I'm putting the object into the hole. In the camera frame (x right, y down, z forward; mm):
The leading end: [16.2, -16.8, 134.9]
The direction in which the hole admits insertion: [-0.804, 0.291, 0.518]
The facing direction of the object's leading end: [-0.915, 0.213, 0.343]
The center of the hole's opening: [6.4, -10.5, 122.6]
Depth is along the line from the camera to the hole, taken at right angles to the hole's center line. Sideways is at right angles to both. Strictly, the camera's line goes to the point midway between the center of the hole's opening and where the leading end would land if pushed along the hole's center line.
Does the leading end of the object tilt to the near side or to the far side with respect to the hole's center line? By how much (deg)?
Near side, 11 degrees
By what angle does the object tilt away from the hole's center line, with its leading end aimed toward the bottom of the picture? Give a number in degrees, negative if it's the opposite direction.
-7
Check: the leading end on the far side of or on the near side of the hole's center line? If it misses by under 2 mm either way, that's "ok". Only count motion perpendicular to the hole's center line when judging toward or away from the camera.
Far side
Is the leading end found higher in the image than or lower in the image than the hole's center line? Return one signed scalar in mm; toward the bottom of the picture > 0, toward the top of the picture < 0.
-1.4
